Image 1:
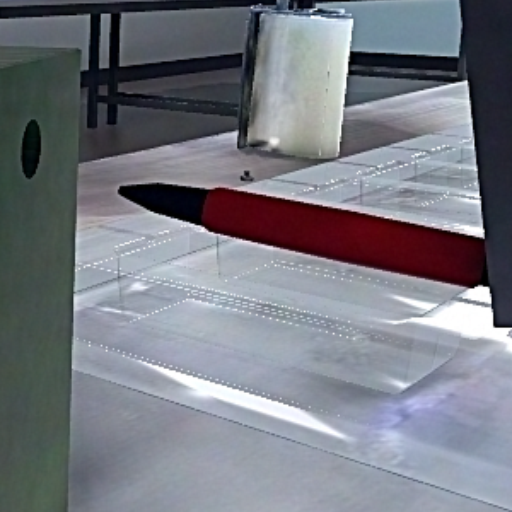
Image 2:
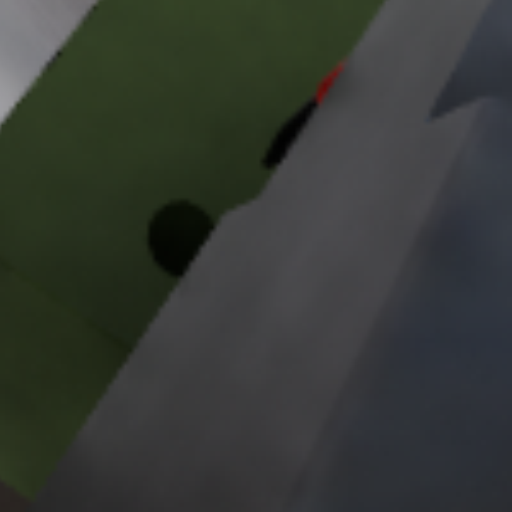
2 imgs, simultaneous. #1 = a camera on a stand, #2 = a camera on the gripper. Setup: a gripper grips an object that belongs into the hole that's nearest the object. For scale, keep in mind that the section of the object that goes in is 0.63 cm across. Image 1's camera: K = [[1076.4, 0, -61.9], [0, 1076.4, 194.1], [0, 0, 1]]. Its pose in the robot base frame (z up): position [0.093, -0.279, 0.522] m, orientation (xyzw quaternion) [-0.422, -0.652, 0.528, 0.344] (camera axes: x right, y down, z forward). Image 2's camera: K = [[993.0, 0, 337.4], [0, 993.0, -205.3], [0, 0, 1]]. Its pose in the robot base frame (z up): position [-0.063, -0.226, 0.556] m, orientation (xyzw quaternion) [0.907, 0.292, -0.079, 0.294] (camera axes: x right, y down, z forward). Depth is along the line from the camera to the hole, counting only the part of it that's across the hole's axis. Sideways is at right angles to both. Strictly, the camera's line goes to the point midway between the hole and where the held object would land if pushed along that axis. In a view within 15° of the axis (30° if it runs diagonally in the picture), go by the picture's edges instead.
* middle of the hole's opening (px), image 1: [31, 149]
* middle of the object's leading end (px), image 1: [119, 190]
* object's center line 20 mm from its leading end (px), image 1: [271, 221]
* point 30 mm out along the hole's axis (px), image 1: [255, 165]
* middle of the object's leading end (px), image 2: [267, 162]
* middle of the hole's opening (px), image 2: [184, 239]
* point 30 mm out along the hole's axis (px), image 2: [316, 106]
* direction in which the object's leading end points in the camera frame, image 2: [-0.60, 0.63, 0.50]
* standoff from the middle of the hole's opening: 13.1 mm
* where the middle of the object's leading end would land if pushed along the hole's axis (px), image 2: [214, 215]
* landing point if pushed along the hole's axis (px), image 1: [26, 182]

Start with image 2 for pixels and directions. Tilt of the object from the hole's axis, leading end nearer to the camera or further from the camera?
nearer

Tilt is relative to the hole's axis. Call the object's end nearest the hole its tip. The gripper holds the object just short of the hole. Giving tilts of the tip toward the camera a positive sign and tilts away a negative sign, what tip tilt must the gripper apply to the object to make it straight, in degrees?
-7°

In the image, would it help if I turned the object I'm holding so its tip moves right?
Yes

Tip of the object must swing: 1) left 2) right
2

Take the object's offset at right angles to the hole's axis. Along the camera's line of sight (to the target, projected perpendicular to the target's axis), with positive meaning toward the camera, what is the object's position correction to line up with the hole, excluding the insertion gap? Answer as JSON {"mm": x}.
{"mm": 4.7}
